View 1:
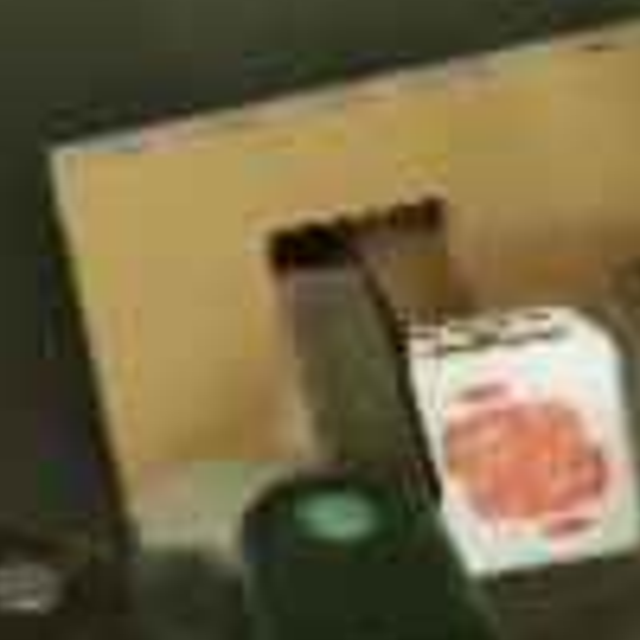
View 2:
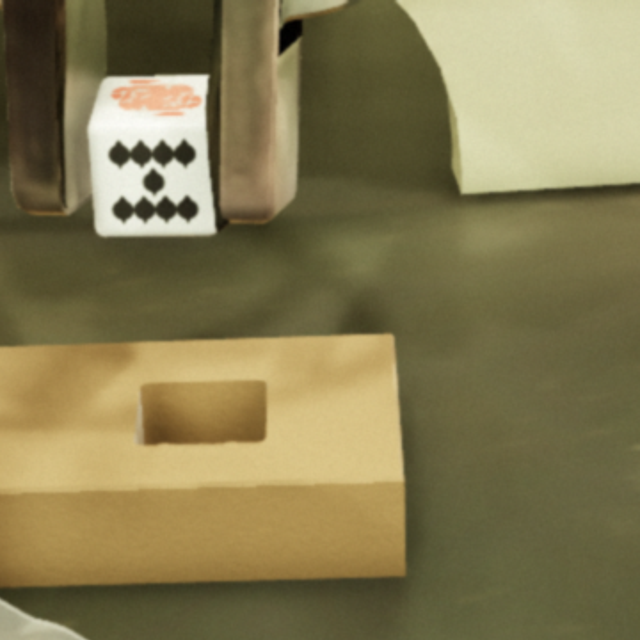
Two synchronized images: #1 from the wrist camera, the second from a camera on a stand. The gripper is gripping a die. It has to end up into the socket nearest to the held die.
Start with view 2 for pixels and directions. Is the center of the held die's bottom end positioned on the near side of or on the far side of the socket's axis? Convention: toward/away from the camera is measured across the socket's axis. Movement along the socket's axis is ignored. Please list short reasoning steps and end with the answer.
View 2: leading end at (162, 212), socket at (201, 412)
View 1: leading end at (486, 417), socket at (378, 308)
Let g be the gap along the axis, d the offset away from view 2's camera, and s the offset to the right in view 2
s ≈ -3.3 mm
In view 2 it looks 26.0 mm out along the axis: 0.88 g + 0.48 d = 26.0
In view 1 it looks 11.9 mm out along the axis: 0.23 g + 0.89 d - 0.39 s = 11.9
Solving: g = 26.8 mm, d = 5.0 mm
Final answer: far side
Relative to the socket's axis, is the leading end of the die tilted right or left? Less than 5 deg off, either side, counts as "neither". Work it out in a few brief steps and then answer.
Leading end at (162, 212)
10 mm back along its center line: (157, 140)
If it were straight, that would be at (157, 139)
The difference has a component of 0.2 px left
At about 7.89 px/mm, that's 0.2 / 7.89 = 0.0 mm
Its back end leans asin(0.0 / 10) = 0° that way
Final answer: neither
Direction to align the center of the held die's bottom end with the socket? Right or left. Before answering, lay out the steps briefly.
Leading end at (162, 212), socket at (201, 412)
Gap along the axis ≈ 26.8 mm
Pushed straight in, it lands at (175, 395)
Its miss has a component of 24.9 px left
Scale that way ≈ 7.49 px/mm
Offset = 24.9 / 7.49 = 3.3 mm
Final answer: right
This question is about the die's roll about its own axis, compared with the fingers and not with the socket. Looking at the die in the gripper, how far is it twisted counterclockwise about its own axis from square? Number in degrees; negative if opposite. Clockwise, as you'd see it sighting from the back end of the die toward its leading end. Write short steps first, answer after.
Across its leading end, its midline runs from (101, 213) to (224, 211)
Square in the fingers, that would run from (103, 209) to (222, 215)
So it's rolled about 8° counterclockwise
Final answer: 8
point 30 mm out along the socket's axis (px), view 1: (435, 376)
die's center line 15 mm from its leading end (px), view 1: (525, 458)
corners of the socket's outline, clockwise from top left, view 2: (140, 383), (267, 379), (265, 442), (132, 446)
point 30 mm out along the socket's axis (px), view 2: (188, 203)
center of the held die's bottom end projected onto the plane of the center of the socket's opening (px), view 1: (429, 351)
